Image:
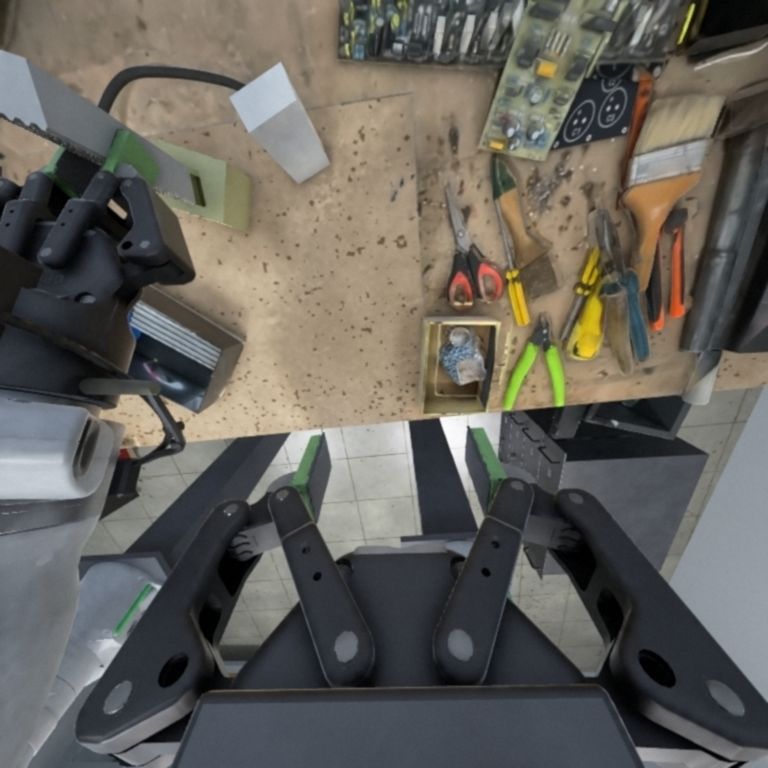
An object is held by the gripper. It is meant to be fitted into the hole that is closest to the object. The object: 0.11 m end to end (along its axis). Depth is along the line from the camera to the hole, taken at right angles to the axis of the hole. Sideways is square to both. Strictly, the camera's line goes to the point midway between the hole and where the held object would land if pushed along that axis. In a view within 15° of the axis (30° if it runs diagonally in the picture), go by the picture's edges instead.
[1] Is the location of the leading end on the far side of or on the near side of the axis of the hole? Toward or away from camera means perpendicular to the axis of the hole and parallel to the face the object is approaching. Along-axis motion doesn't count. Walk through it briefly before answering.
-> Leading end at (175, 181), hole at (186, 184)
Gap along the axis ≈ 19.5 mm
Pushed straight in, it lands at (191, 188)
Its miss has a component of 5.4 px to the near side
Scale that way ≈ 1.17 px/mm
Offset = 5.4 / 1.17 = 4.6 mm
Answer: Near side
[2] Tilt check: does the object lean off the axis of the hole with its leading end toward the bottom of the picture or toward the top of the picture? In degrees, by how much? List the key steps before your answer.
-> Leading end at (175, 181)
50 mm back along its center line: (122, 151)
If it were straight, that would be at (122, 157)
The difference has a component of 5.9 px toward the top of the picture
At about 1.63 px/mm, that's 5.9 / 1.63 = 3.6 mm
Its back end leans asin(3.6 / 50) = 4° that way, so its leading end points toward the bottom of the picture
Answer: Down, 4°
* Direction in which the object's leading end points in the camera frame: [0.01, -0.30, 0.96]
